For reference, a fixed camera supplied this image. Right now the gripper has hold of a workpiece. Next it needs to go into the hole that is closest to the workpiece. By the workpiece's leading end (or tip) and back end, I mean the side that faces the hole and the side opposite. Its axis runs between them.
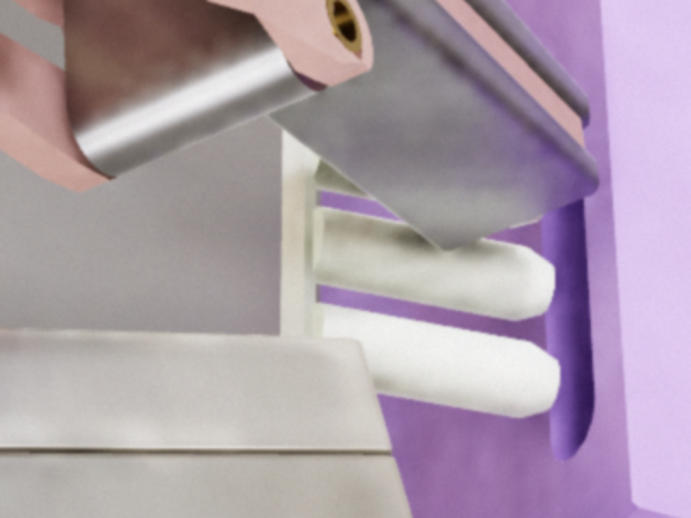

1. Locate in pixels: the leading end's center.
[543, 242]
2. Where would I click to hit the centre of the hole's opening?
[565, 277]
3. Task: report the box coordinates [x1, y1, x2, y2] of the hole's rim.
[538, 106, 594, 459]
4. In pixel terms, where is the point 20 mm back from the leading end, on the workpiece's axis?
[379, 209]
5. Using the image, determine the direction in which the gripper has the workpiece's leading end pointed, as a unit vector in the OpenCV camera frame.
[0.92, 0.19, 0.35]
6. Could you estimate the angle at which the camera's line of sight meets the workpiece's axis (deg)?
71
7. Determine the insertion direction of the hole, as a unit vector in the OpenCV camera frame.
[0.87, 0.26, 0.42]
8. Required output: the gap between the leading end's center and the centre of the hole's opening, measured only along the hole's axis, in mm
3.5
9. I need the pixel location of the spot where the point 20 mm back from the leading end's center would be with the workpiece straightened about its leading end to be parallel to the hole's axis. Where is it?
[387, 195]
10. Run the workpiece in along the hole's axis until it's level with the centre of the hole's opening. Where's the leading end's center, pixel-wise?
[570, 250]
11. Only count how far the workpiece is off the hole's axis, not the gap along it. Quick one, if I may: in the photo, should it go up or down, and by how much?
Down, 3.2 mm
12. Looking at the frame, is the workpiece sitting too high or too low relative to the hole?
Too high
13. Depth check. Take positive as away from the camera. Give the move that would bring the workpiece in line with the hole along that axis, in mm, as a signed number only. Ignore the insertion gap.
-0.9
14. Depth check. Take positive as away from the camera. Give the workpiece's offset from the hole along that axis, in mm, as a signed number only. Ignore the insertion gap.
+0.9
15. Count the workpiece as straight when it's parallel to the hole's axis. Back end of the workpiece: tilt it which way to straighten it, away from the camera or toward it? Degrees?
Toward the camera, 4°
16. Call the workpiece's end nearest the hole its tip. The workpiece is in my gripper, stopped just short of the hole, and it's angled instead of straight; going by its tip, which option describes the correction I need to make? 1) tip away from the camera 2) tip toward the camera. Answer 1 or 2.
1
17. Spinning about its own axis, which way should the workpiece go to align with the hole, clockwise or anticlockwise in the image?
It should go anticlockwise.
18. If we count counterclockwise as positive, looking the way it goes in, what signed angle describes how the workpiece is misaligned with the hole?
-2°
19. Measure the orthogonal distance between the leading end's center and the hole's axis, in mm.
3.3
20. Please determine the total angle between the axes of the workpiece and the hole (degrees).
7
